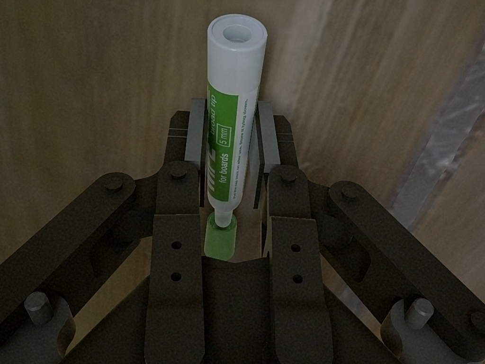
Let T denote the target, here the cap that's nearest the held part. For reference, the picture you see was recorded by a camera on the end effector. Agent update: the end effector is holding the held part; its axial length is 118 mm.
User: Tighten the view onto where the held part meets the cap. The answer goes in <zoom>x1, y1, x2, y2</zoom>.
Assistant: <zoom>160, 150, 270, 260</zoom>
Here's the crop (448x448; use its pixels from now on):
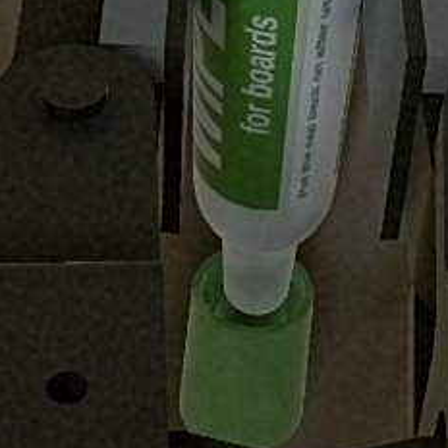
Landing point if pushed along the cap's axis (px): (246, 319)
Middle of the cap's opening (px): (253, 288)

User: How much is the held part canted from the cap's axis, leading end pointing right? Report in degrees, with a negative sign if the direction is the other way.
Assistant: +1

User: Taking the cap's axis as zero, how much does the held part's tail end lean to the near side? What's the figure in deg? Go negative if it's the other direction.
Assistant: +12

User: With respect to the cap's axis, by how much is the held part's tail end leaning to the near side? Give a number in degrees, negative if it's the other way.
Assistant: +12
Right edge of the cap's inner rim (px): (305, 293)
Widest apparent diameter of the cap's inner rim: 104 px
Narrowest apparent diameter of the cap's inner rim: 76 px

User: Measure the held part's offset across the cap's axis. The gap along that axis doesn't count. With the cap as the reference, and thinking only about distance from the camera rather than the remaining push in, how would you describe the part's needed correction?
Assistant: Further from the camera

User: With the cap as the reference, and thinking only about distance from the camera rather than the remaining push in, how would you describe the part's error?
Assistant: Closer to the camera than the target

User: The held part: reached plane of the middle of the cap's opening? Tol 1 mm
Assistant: Yes
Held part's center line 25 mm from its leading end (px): (254, 206)
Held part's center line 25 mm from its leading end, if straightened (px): (260, 173)
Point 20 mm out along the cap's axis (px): (264, 176)
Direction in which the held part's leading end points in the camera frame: [-0.08, 0.59, 0.80]
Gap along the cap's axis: 0.05 cm
